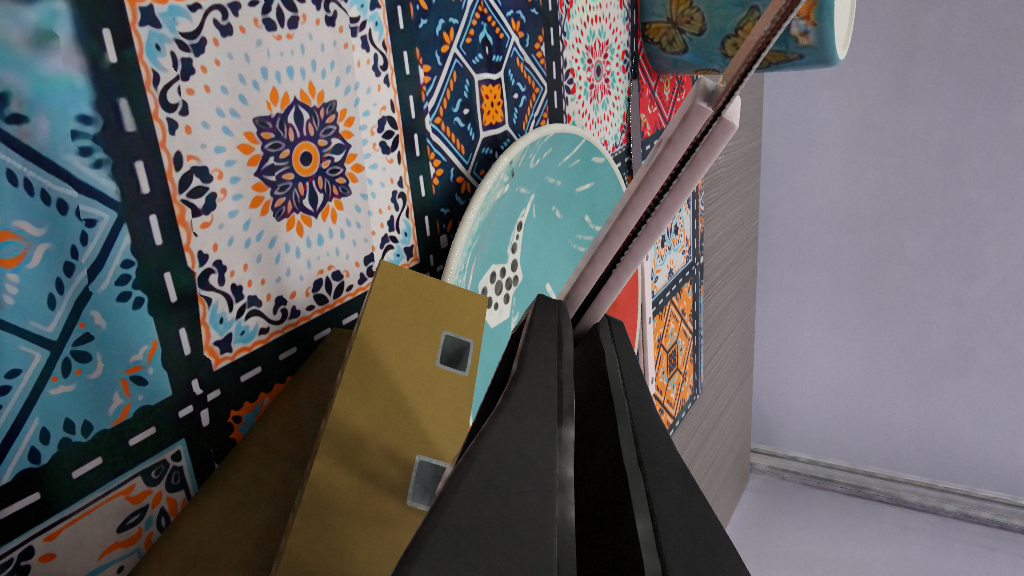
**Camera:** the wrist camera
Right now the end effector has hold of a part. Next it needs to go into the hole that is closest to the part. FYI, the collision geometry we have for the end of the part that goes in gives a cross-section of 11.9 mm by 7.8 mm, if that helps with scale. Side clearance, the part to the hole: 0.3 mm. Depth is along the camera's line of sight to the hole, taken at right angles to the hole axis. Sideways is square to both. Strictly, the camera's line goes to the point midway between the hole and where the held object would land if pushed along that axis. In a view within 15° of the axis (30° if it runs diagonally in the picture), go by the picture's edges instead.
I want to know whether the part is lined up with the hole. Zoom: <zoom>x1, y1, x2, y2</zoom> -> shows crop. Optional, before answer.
<zoom>370, 410, 530, 570</zoom>
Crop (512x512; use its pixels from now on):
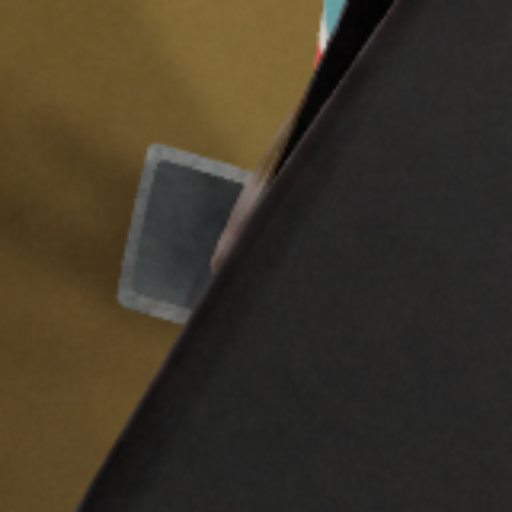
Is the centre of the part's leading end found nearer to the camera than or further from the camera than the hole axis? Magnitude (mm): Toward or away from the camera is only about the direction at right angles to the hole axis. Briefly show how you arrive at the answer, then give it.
Leading end at (266, 256), hole at (194, 238)
Gap along the axis ≈ 6.1 mm
Pushed straight in, it lands at (240, 297)
Its miss has a component of 25.7 px nearer to the camera
Scale that way ≈ 10.85 px/mm
Offset = 25.7 / 10.85 = 2.4 mm
Answer: 2.4 mm nearer
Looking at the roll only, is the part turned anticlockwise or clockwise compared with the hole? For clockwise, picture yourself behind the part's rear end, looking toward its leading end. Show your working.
Across its leading end, its midline runs from (221, 233) to (310, 280)
Matched to the hole, that would run from (218, 241) to (313, 271)
So it's rolled about 12° clockwise
Answer: clockwise
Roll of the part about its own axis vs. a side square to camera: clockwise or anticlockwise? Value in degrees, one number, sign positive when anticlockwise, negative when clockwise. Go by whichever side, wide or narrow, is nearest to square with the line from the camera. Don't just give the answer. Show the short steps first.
Across its leading end, its midline runs from (221, 233) to (310, 280)
Square to the camera, that would run from (224, 227) to (307, 286)
So it's rolled about 9° anticlockwise
Answer: +9
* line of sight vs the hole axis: 36°
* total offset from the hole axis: 6.0 mm
